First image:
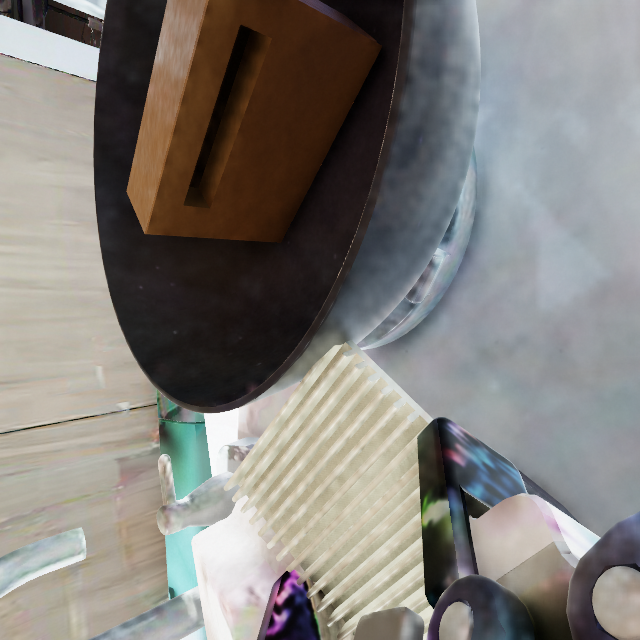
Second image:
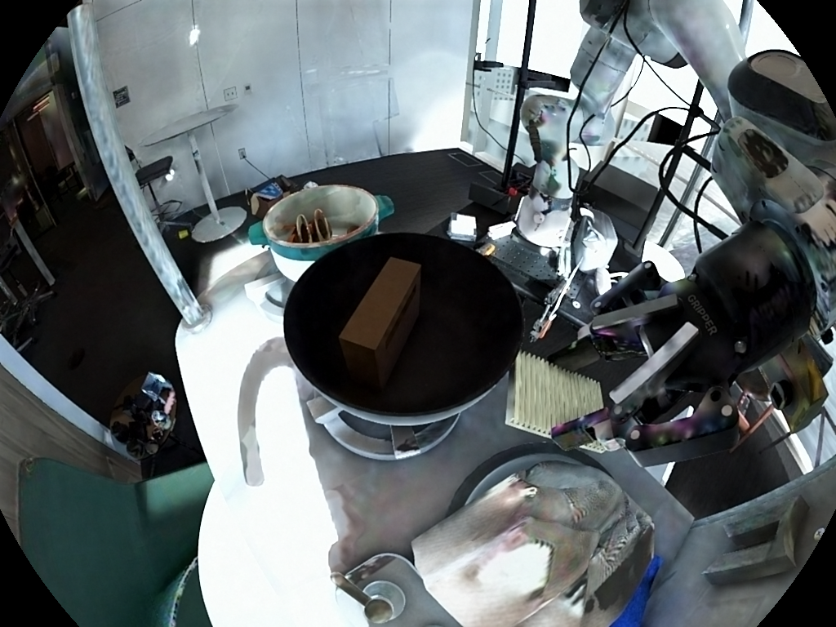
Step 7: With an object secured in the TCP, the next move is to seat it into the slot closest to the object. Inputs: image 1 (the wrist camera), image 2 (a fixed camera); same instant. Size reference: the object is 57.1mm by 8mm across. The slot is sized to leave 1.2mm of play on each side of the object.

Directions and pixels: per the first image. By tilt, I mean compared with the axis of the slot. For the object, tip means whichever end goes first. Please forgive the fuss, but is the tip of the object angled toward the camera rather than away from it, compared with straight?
Yes

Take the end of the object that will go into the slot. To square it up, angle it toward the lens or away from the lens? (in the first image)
Away from the lens

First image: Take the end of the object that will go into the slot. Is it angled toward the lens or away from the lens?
Toward the lens

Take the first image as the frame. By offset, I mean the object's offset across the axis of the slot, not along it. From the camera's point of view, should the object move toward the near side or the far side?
Toward the near side.

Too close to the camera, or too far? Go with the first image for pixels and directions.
Too far.

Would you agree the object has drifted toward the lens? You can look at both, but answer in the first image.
No

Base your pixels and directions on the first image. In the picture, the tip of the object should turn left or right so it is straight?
right

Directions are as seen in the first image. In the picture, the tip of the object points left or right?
left

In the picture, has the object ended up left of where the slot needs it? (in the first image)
Yes
